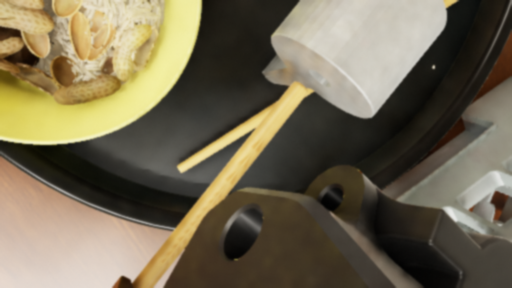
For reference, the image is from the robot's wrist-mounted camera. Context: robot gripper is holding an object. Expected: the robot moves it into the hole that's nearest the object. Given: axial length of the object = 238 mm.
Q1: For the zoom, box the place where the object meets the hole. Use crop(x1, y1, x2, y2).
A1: crop(240, 40, 360, 160)
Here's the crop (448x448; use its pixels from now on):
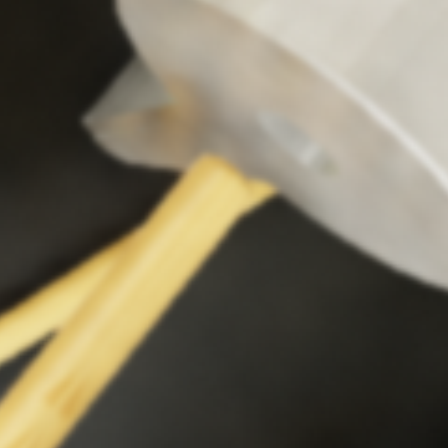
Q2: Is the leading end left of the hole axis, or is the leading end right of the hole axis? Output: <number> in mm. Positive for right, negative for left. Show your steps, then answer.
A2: Leading end at [231, 170], hole at [298, 144]
Gap along the axis ≈ 5.6 mm
Pushed straight in, it lands at [264, 129]
Its miss has a component of 35.6 px left
Scale that way ≈ 9.63 px/mm
Offset = 35.6 / 9.63 = 3.7 mm
Answer: -3.7
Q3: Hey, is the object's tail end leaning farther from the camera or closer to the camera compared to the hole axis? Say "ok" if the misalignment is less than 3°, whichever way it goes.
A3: ok
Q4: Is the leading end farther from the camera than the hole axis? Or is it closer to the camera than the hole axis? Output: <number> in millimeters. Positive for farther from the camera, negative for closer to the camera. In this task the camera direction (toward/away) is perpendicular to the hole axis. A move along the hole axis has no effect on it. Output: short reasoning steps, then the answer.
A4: Leading end at [231, 170], hole at [298, 144]
Gap along the axis ≈ 5.6 mm
Pushed straight in, it lands at [264, 129]
Its miss has a component of 9.6 px farther from the camera
Scale that way ≈ 2.37 px/mm
Offset = 9.6 / 2.37 = 4.1 mm
Answer: +4.1
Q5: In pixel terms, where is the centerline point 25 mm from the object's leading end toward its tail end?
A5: [82, 356]
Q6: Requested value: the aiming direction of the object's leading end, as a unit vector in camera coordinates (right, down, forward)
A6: [0.62, -0.78, 0.01]
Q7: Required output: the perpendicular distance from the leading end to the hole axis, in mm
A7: 5.5 mm
